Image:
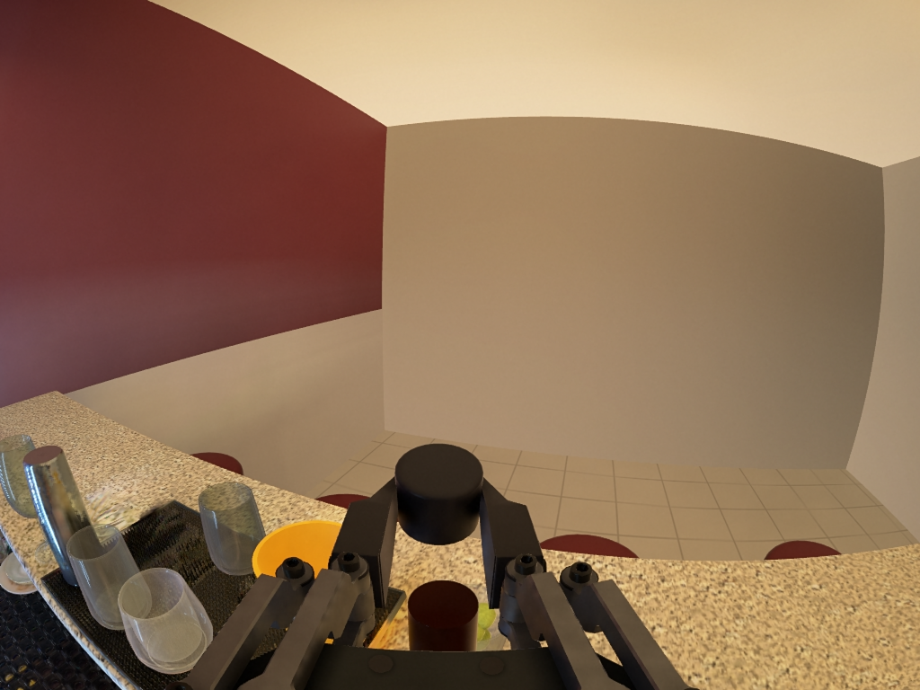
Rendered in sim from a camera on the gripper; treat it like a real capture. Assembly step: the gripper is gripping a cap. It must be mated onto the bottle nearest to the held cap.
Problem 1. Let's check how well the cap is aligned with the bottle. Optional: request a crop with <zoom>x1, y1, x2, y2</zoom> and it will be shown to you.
<zoom>300, 430, 540, 670</zoom>
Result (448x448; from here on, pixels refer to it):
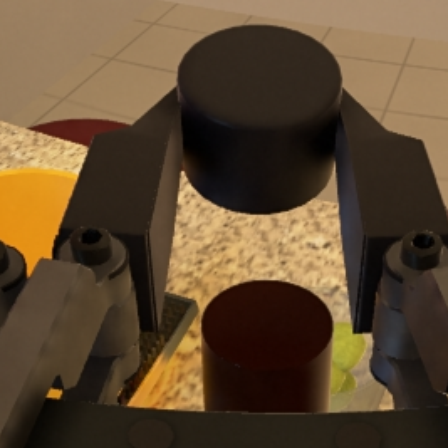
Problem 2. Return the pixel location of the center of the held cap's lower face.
(258, 158)
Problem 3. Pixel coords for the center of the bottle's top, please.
(267, 320)
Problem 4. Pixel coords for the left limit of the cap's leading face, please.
(182, 155)
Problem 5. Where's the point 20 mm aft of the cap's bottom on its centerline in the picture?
(259, 85)
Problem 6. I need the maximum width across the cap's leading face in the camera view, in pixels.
151 px
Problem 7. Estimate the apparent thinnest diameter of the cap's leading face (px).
106 px
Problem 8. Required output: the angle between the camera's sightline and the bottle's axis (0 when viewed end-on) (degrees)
43°
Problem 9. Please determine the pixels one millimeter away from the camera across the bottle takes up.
3.3
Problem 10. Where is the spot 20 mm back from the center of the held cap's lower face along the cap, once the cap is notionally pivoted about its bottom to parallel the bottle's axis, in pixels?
(258, 74)
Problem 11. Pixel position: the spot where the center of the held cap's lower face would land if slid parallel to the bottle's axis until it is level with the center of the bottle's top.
(258, 275)
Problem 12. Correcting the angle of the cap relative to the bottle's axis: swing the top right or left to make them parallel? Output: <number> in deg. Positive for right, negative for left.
0
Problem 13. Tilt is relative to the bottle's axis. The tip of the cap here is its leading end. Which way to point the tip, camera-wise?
Toward the camera.
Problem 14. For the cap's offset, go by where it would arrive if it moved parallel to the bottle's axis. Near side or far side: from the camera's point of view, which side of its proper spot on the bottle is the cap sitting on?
Far side
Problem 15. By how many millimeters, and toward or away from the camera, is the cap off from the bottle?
15 mm away from the camera.
